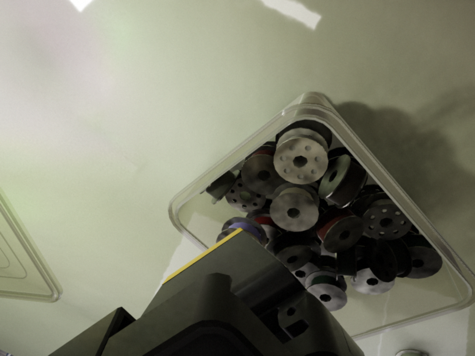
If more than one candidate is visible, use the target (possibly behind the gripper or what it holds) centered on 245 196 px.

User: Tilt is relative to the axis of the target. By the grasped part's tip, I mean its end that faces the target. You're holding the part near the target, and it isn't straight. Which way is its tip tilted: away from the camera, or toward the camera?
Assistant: away

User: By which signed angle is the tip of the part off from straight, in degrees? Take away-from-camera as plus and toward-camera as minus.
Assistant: +4.1°

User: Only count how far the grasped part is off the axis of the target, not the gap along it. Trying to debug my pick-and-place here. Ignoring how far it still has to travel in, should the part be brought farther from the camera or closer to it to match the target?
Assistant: Closer

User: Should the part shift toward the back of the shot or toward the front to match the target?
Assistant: Toward the front

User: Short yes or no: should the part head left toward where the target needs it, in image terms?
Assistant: Yes

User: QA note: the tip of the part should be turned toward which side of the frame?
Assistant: Left

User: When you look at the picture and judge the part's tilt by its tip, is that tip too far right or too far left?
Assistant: The tip is too far right.

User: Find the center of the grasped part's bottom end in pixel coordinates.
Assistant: (244, 235)

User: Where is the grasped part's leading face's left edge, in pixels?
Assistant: (222, 227)

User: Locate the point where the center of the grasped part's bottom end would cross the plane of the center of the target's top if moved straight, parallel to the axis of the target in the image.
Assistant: (252, 204)

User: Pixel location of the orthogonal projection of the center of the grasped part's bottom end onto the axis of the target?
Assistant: (235, 226)
